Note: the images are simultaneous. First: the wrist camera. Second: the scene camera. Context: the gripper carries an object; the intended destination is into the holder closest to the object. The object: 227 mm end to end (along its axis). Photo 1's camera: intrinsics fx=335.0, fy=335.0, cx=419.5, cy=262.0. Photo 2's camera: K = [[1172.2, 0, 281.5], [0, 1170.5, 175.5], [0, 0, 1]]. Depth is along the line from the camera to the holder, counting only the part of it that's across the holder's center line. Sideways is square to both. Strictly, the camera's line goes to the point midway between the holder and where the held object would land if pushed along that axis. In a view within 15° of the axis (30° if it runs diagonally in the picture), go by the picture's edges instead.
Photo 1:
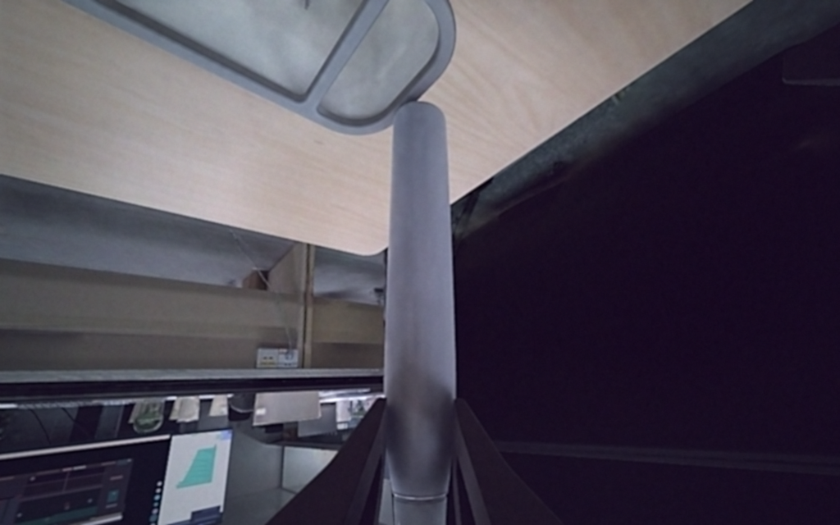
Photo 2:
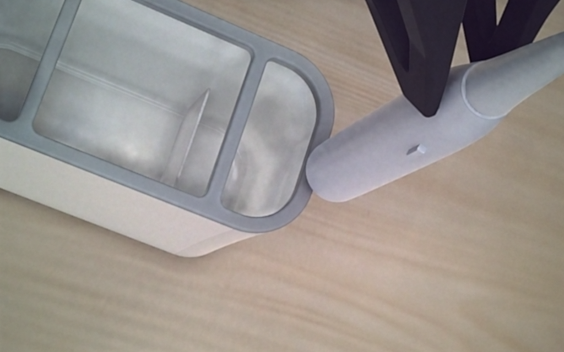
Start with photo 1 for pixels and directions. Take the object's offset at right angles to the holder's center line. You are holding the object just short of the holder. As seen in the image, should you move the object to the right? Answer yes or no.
No

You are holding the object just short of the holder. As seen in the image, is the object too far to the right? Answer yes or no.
Yes

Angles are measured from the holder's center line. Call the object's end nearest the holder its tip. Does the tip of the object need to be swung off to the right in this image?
No.

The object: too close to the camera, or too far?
Too far

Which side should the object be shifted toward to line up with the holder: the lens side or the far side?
the lens side
